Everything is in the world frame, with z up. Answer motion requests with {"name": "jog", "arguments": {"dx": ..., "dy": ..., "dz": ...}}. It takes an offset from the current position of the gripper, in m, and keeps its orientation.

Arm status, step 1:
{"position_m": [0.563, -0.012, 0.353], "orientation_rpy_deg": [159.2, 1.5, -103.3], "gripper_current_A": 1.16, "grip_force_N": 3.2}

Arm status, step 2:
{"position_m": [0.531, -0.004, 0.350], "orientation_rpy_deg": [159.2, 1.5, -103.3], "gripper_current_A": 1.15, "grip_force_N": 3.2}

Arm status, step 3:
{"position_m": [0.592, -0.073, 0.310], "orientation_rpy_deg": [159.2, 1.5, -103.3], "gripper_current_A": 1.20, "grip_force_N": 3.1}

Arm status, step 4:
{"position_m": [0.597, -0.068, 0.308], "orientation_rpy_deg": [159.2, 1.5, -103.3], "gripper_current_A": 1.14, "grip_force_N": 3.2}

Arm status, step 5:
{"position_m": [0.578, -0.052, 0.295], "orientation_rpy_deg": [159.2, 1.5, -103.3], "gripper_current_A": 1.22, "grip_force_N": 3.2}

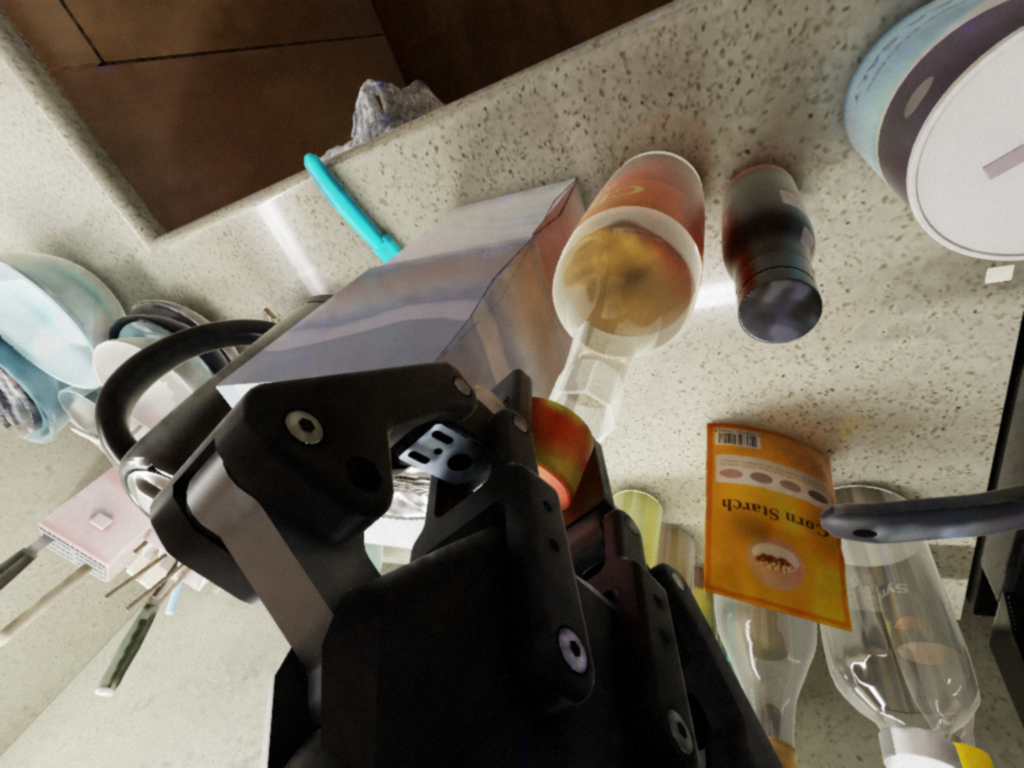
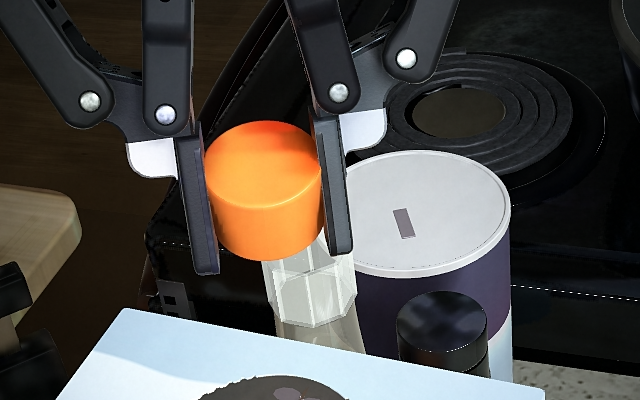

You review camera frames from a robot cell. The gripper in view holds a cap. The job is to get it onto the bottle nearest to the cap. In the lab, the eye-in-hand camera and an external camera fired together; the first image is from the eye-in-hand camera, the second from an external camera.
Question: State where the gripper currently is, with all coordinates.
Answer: [0.578, -0.052, 0.295]
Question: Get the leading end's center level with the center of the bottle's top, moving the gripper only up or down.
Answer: {"name": "jog", "arguments": {"dx": 0.000, "dy": 0.000, "dz": -0.013}}
